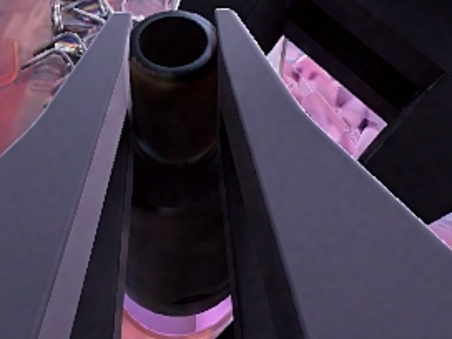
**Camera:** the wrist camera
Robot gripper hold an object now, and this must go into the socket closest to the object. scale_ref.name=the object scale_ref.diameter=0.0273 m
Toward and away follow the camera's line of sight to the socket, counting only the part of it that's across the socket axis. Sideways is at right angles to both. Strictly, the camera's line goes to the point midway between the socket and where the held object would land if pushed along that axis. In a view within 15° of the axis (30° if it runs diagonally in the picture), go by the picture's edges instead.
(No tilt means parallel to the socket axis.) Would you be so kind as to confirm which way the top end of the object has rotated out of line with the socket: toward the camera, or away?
Away

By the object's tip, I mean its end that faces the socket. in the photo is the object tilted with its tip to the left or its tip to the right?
right

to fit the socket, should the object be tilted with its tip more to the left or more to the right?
left

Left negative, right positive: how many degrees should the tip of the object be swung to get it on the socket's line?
-15°
